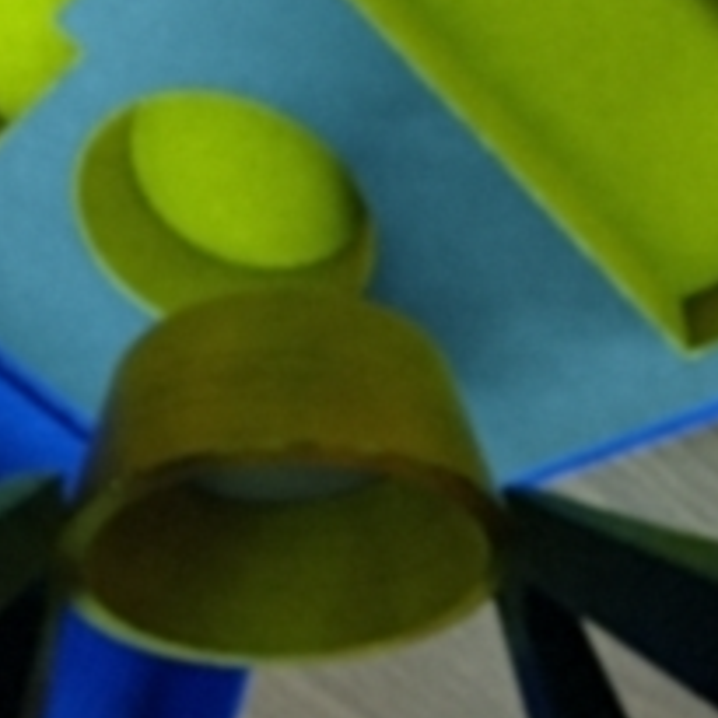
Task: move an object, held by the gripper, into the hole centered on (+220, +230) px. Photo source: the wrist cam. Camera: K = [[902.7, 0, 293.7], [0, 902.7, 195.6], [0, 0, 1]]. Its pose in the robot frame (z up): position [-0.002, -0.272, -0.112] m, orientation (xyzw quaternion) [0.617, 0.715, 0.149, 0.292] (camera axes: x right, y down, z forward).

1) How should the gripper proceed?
Swing the object's back end 16.4° left, pivoting on its leading end. Shift the object 19.9 mm left and 9.2 mm farther from the camera. Then guide it straight in.
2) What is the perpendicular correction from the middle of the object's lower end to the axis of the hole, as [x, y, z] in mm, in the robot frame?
[4.2, -21.6, 0.0]
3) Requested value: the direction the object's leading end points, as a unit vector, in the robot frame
[-0.08, -0.27, -0.96]
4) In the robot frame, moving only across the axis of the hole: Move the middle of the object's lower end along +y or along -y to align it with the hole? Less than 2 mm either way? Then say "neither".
-y
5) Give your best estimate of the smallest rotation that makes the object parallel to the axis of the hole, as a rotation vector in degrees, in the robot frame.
[16, -5, 0]
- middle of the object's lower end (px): [281, 401]
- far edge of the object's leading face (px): [236, 489]
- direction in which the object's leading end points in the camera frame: [-0.03, -0.67, 0.75]
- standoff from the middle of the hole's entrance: 39.7 mm
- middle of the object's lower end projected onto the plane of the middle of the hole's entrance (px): [334, 236]
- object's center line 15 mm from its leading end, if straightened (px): [253, 485]
